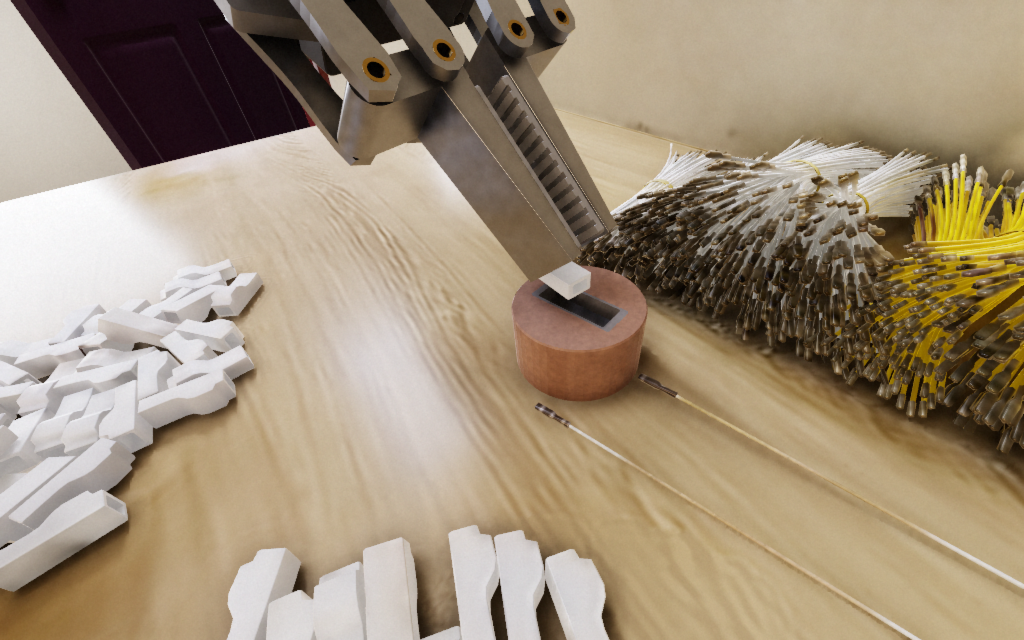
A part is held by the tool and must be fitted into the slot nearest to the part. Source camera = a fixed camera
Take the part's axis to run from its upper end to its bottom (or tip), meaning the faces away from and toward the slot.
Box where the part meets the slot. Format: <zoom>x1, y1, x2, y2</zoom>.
<zoom>460, 170, 700, 410</zoom>
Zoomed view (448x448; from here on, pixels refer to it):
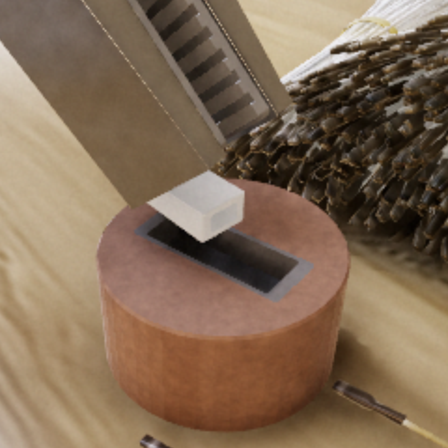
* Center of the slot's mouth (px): (220, 247)
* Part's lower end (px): (175, 199)
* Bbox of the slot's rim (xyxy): [145, 208, 300, 293]
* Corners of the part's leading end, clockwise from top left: (112, 179), (152, 159), (244, 220), (202, 244)
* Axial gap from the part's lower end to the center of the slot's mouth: 6.6 mm
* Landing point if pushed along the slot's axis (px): (175, 227)
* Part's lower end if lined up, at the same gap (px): (221, 219)
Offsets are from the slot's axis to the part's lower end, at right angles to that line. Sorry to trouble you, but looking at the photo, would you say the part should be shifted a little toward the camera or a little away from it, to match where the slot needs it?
toward
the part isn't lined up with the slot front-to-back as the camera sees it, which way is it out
back, away from the camera
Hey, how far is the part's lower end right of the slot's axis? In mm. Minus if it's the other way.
-8.3
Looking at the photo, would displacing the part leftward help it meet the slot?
No
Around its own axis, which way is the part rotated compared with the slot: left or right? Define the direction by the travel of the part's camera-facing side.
Left
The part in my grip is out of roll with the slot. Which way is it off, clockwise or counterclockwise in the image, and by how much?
Clockwise, by 12°.
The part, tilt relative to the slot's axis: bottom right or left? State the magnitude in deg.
Right, 1°
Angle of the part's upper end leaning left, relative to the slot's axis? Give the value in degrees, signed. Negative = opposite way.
1
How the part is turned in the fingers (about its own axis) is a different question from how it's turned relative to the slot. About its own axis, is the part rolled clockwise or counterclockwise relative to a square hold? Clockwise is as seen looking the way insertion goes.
Clockwise
